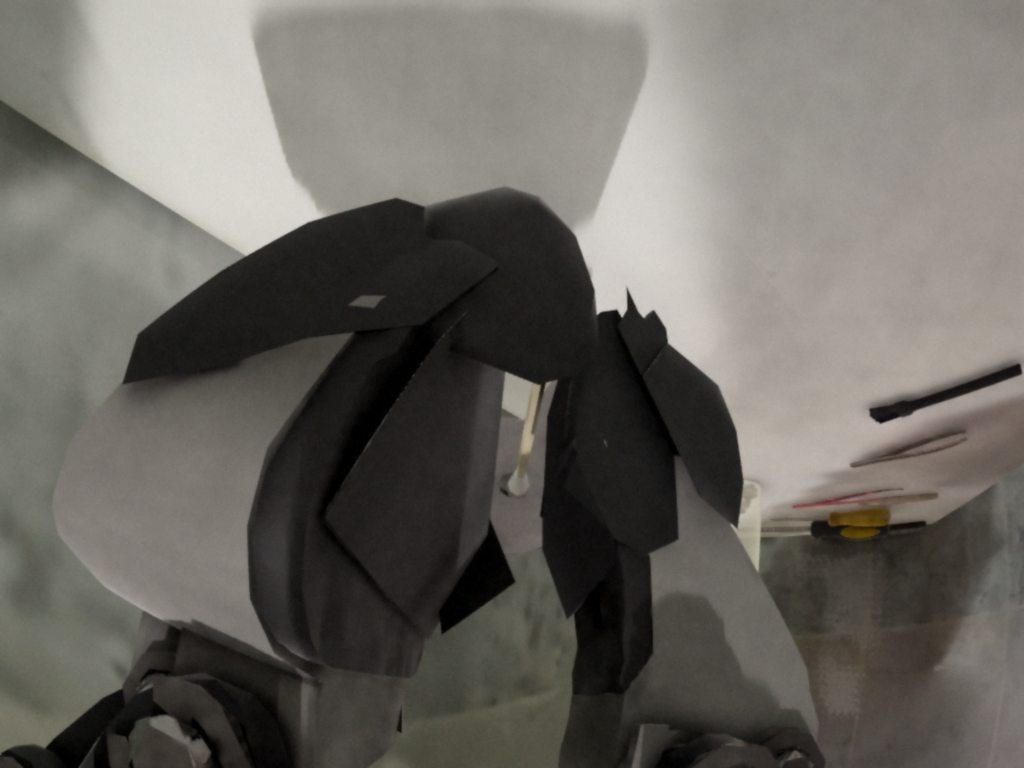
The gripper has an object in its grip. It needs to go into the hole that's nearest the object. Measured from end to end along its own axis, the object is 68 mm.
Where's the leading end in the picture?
(516, 492)
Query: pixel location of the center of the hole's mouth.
(510, 484)
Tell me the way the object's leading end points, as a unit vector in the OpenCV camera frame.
[-0.06, 0.52, 0.85]
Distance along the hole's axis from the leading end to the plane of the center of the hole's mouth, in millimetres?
Hard to tell when looking along the axis: probably 16 to 31 mm. A look from the side would help.
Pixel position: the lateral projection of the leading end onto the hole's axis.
(521, 472)
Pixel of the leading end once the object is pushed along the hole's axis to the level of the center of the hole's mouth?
(506, 501)
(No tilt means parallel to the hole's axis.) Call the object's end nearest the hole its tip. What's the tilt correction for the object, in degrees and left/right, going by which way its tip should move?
4.9° left
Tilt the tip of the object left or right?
Left
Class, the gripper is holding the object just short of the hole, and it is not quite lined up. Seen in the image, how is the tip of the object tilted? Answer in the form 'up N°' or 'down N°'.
down 10.2°
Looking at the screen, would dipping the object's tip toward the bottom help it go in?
No
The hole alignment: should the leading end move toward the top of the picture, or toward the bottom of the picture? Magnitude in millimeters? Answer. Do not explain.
Up, 5 mm
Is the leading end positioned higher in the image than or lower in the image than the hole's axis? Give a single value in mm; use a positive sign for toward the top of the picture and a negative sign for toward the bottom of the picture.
-5
